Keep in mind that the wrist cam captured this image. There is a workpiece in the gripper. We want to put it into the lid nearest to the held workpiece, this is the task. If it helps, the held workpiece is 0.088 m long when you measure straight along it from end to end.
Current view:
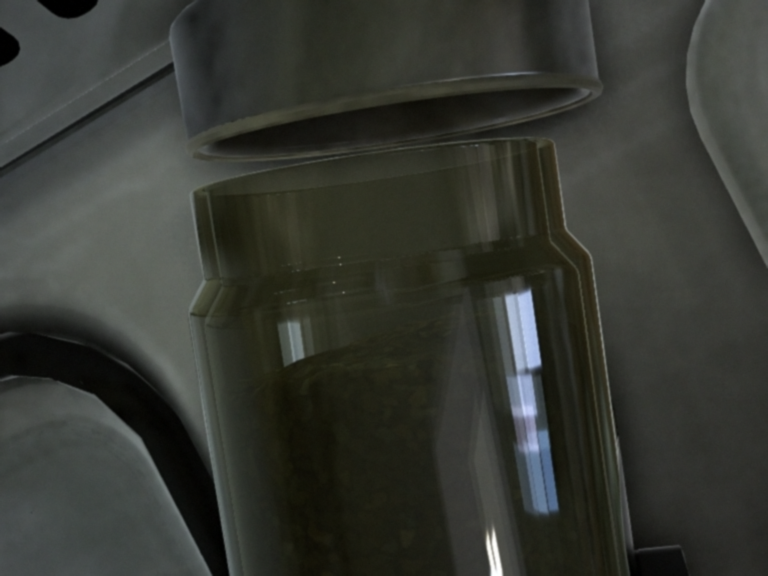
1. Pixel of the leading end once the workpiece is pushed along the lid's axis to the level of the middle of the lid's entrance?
[365, 131]

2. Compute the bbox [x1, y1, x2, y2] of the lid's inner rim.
[205, 87, 579, 158]

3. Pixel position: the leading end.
[371, 167]

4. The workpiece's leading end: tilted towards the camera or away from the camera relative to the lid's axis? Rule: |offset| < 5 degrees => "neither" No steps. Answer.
neither

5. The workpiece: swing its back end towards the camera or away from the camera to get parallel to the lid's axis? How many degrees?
1 degree away

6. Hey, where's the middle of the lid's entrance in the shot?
[391, 127]

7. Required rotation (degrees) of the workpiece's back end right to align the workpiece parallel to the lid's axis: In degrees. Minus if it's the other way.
0

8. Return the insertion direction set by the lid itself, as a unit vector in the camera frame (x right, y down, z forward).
[-0.15, -0.99, -0.07]

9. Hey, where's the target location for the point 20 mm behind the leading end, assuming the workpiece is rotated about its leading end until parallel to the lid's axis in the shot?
[398, 343]

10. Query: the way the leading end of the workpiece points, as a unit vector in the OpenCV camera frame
[-0.15, -0.99, -0.06]

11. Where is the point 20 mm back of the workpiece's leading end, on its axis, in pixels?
[397, 343]

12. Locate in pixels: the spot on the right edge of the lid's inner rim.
[577, 98]

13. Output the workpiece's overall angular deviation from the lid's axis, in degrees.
1
